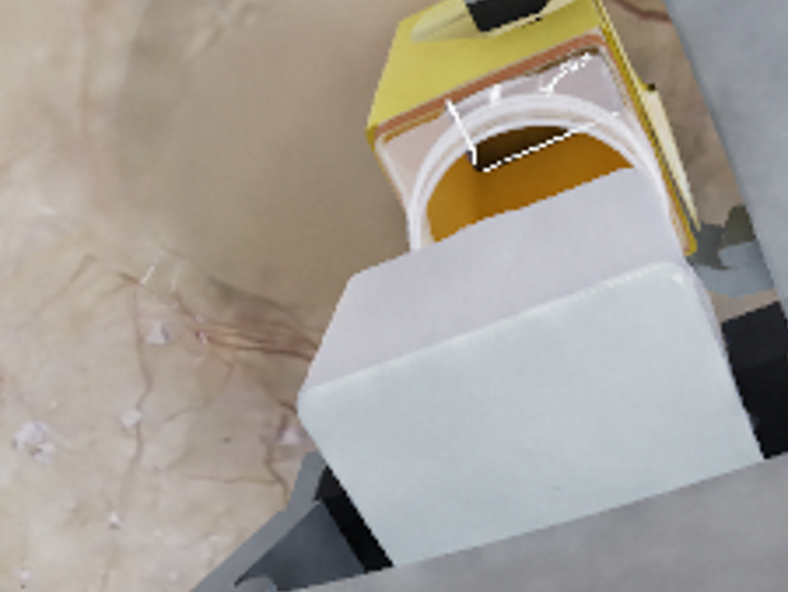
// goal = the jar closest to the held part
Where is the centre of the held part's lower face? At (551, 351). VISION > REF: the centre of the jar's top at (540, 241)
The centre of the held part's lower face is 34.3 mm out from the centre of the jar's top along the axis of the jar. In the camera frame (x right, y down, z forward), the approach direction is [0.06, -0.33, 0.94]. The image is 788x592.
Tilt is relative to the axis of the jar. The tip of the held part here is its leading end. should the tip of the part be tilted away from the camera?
yes
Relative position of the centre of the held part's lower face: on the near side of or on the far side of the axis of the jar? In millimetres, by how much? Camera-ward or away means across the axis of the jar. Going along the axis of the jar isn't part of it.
Far side, 5 mm
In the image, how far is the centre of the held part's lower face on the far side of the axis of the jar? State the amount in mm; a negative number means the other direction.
5
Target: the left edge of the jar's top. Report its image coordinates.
(412, 256)
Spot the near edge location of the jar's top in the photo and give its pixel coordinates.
(525, 118)
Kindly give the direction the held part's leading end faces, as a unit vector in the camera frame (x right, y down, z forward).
[0.08, -0.39, 0.92]
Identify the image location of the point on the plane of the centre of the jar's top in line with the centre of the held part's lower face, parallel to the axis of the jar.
(541, 264)
